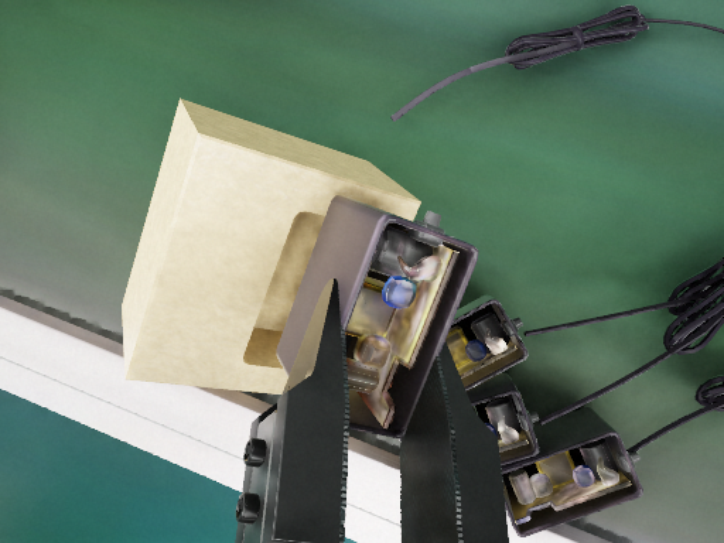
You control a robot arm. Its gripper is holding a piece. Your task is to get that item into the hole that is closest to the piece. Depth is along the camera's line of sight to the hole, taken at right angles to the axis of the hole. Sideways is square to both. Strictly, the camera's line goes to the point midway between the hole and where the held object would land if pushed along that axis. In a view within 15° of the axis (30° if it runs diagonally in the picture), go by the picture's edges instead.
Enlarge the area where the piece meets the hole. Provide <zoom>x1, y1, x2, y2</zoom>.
<zoom>140, 130, 510, 500</zoom>
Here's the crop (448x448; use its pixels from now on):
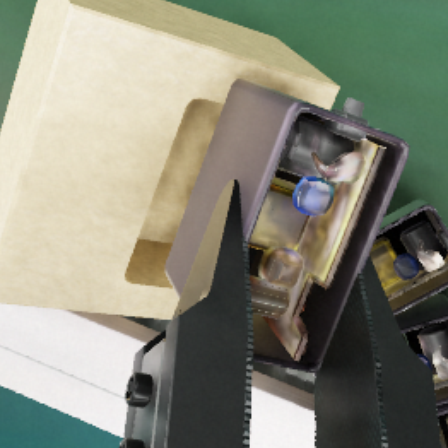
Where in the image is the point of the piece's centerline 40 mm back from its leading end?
[310, 246]
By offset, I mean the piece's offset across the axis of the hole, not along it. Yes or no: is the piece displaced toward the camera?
Yes
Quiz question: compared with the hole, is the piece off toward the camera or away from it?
Toward it
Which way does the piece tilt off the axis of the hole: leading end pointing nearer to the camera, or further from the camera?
further
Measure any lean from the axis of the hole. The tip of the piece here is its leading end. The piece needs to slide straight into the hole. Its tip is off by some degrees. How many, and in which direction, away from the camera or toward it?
13 degrees, away from the camera.
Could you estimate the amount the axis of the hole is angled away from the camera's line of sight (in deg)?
34°
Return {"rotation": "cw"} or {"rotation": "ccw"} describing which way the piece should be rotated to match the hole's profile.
{"rotation": "ccw"}
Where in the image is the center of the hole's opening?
[207, 203]
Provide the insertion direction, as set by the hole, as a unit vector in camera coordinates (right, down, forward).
[-0.36, -0.44, 0.82]
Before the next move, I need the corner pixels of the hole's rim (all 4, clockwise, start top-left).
[190, 95], [294, 123], [221, 294], [121, 282]
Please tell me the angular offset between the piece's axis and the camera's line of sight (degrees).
23°
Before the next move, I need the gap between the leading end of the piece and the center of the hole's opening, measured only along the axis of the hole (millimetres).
8.6 mm
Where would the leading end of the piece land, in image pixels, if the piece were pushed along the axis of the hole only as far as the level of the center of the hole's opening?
[234, 174]
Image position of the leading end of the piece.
[246, 190]
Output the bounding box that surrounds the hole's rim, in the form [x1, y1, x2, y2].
[121, 95, 294, 294]
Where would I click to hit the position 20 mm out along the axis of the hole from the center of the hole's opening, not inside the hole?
[233, 245]
